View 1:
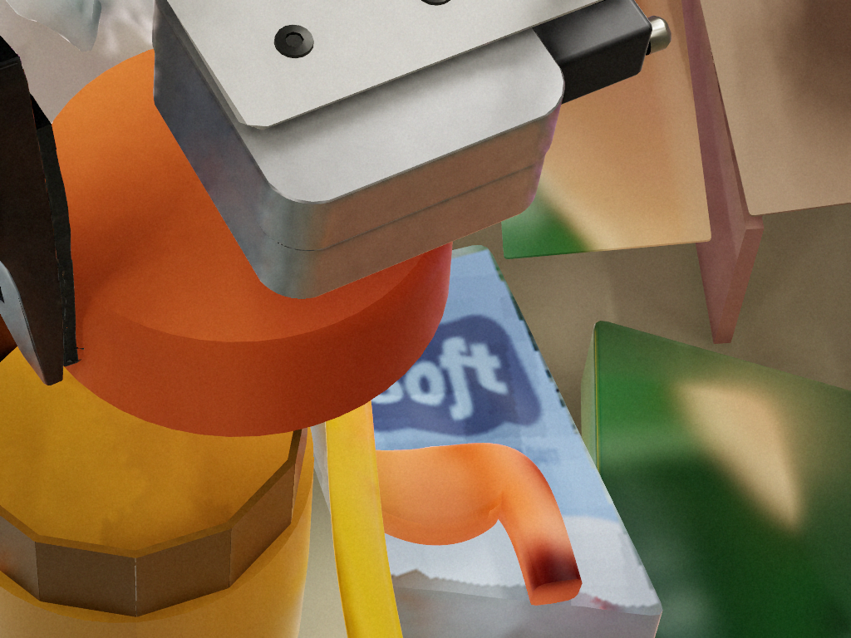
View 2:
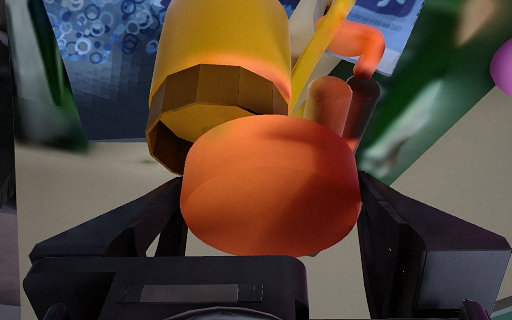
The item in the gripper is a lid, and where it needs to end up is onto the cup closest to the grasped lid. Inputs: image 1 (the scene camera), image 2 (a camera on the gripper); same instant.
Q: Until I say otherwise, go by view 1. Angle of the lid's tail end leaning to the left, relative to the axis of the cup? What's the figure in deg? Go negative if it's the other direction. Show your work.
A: Leading end at (240, 272)
10 mm back along its center line: (239, 233)
If it were straight, that would be at (241, 237)
The difference has a component of 1.8 px to the left
At about 6.08 px/mm, that's 1.8 / 6.08 = 0.3 mm
Its tail end leans asin(0.3 / 10) = 2° that way, so its leading end points to the right
Final answer: 2

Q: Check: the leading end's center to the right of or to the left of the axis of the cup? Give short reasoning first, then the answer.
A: Leading end at (240, 272), cup at (123, 392)
Gap along the axis ≈ 15.2 mm
Pushed straight on, it lands at (238, 322)
Its miss has a component of 115.3 px to the right
Scale that way ≈ 5.88 px/mm
Offset = 115.3 / 5.88 = 19.6 mm
Final answer: right

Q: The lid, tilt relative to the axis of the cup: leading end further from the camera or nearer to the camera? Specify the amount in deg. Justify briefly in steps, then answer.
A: If it were straight, the lid would be seen about 34° from end-on
It's seen about 39° from end-on
Its tail end leans 39 - 34 = 5° further from the camera, so its leading end points nearer to the camera
Final answer: 5 degrees nearer

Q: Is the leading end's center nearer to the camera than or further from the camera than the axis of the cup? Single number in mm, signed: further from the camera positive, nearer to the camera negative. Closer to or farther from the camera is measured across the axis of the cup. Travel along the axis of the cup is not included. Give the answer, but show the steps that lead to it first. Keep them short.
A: View 1: leading end at (240, 272), cup at (123, 392)
View 2: leading end at (270, 172), cup at (217, 148)
Let g be the gap along the axis, d the offset away from view 1's camera, and s the offset to the right in view 1
s ≈ 19.6 mm
In view 1 it looks 19.6 mm out along the axis: 0.53 g + 0.85 d - 0.03 s = 19.6
In view 2 it looks 7.7 mm out along the axis: 0.82 g - 0.55 d + 0.16 s = 7.7
Solving: g = 15.2 mm, d = 14.3 mm
Final answer: 14.3

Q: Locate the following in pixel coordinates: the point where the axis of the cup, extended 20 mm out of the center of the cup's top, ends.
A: (121, 327)

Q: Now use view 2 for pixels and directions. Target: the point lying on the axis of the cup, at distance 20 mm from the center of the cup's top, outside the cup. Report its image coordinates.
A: (213, 187)

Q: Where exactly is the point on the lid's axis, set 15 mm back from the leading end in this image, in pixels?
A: (270, 201)

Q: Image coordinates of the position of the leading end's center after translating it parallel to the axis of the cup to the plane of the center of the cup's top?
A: (270, 142)
